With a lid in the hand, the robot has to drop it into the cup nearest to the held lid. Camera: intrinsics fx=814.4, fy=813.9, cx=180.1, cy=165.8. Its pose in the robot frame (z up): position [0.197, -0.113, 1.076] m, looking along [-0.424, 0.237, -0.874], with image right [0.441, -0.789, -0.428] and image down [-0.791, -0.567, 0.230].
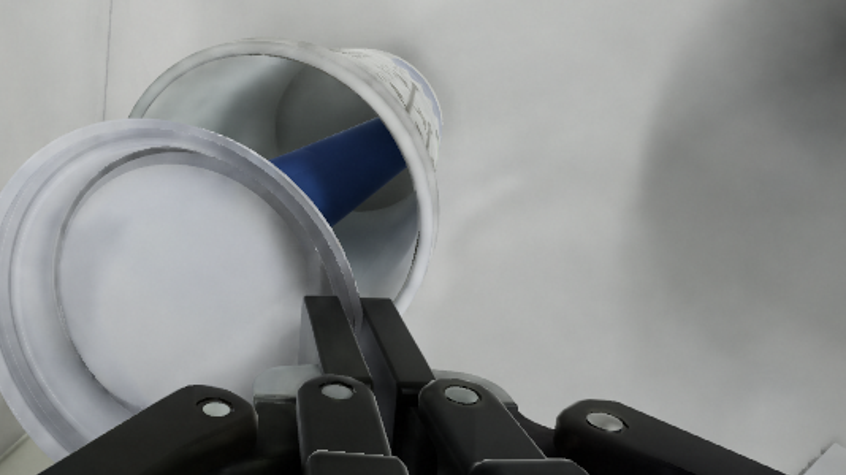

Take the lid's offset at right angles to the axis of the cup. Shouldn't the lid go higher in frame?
Yes
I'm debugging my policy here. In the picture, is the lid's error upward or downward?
Downward
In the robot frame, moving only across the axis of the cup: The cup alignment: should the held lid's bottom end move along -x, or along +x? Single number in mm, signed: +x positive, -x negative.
14
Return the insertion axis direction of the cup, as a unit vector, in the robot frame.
[0.00, 0.00, -1.00]
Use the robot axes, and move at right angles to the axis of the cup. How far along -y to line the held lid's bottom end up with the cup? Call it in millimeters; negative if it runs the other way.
-1
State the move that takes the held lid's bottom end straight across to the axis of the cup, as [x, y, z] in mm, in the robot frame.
[13.9, 1.4, 0.0]
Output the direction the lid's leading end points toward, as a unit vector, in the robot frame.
[-0.06, 0.03, -1.00]
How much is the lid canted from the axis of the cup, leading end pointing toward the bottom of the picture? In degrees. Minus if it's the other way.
2
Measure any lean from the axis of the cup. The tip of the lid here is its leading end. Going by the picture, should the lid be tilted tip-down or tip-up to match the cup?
tip-up
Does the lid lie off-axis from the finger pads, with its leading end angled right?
yes
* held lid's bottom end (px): (186, 296)
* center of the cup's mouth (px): (257, 210)
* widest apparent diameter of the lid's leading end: 313 px
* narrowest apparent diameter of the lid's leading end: 270 px
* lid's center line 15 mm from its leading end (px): (161, 319)
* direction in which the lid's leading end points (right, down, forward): [0.38, -0.19, 0.91]
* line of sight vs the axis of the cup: 26°
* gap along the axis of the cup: 33 mm
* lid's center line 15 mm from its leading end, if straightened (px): (158, 321)
